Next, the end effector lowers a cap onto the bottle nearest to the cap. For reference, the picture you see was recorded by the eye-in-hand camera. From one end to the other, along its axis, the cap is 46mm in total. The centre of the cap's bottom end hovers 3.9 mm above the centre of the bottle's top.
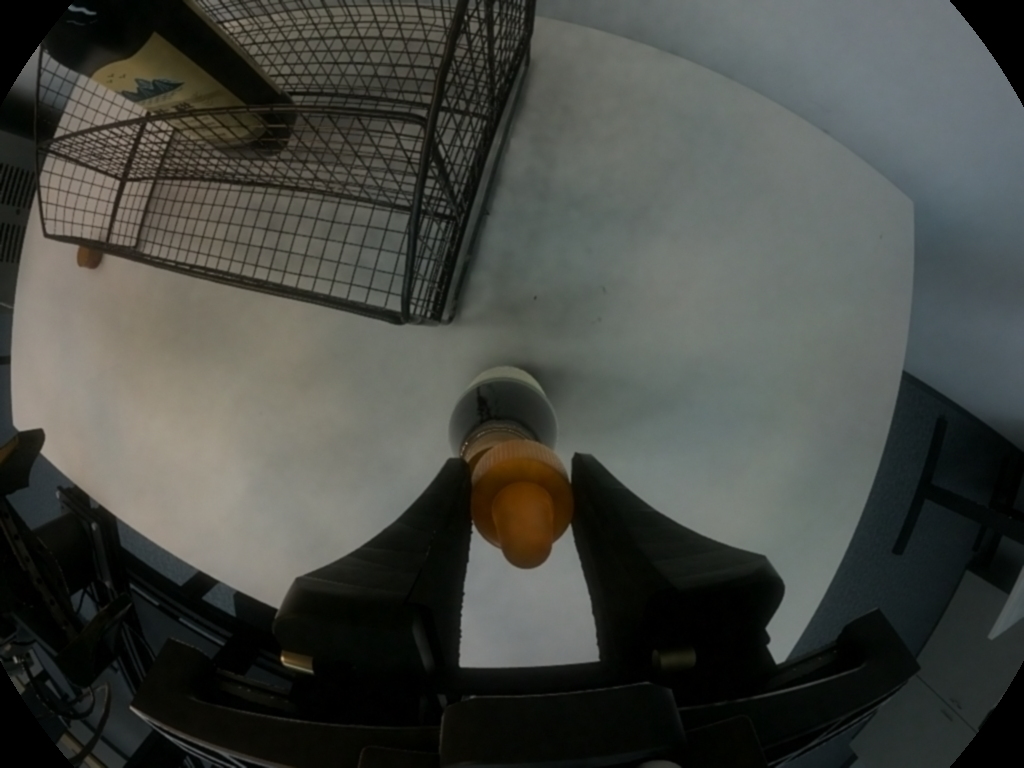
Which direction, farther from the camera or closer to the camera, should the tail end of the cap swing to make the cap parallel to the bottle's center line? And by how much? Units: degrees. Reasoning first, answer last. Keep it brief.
If it were straight, the cap would be seen about 21° from end-on
It's seen about 20° from end-on
Its tail end leans 21 - 20 = 1° closer to the camera, so its leading end points farther from the camera
=> farther, 1°

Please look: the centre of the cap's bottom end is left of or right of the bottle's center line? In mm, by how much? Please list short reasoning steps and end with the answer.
Leading end at (519, 485), bottle at (499, 482)
Gap along the axis ≈ 3.9 mm
Pushed straight on, it lands at (519, 481)
Its miss has a component of 20.4 px right
Scale that way ≈ 2.99 px/mm
Offset = 20.4 / 2.99 = 6.8 mm
=> right, 6.8 mm

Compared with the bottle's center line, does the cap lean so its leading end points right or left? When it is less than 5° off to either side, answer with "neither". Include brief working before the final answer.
Leading end at (519, 485)
30 mm back along its center line: (524, 525)
If it were straight, that would be at (522, 527)
The difference has a component of 1.8 px right
At about 3.92 px/mm, that's 1.8 / 3.92 = 0.5 mm
Its tail end leans asin(0.5 / 30) = 1° that way, so its leading end points left
=> neither
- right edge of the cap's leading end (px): (567, 484)
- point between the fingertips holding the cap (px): (521, 481)
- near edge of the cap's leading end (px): (520, 438)
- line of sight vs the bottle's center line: 21°
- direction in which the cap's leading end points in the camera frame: [-0.02, -0.10, 1.00]
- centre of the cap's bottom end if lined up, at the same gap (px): (498, 486)
